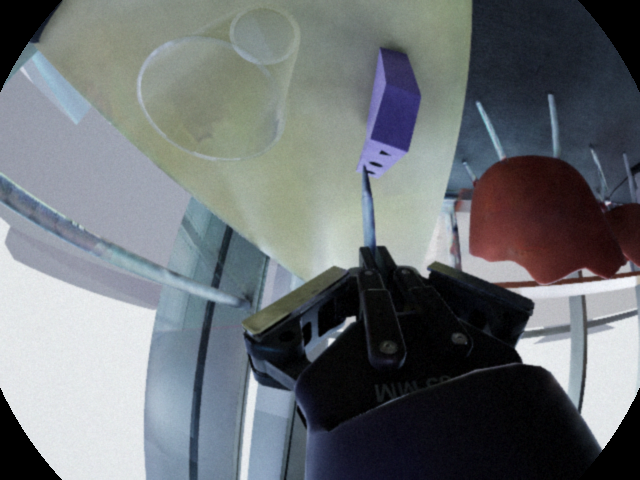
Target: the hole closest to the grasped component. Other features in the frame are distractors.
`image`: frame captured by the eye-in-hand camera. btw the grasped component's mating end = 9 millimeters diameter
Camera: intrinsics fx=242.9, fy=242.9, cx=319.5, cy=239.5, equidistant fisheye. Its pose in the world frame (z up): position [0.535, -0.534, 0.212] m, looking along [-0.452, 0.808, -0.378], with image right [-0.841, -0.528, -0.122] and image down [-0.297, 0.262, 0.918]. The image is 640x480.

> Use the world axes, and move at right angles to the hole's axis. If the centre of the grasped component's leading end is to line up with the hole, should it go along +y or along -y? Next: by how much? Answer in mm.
4.1 mm -y

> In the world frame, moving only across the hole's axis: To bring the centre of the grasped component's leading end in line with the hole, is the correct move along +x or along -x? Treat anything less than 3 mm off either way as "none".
-x

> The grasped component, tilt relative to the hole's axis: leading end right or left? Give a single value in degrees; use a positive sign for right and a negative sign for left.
-19.2

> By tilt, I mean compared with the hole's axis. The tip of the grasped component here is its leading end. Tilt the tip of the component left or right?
Right

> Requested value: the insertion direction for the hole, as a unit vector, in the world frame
[0.08, -0.49, -0.86]

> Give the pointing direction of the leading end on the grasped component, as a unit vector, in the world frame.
[0.20, -0.08, -0.98]

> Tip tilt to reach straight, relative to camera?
17.4° toward the camera.
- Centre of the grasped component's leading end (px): (364, 164)
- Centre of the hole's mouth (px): (375, 164)
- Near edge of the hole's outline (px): (376, 162)
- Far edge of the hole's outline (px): (375, 166)
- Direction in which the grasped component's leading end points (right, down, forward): [-0.01, -0.98, 0.21]
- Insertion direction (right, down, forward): [0.30, -0.95, -0.11]
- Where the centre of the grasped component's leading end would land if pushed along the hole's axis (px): (364, 160)
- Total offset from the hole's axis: 9.2 mm
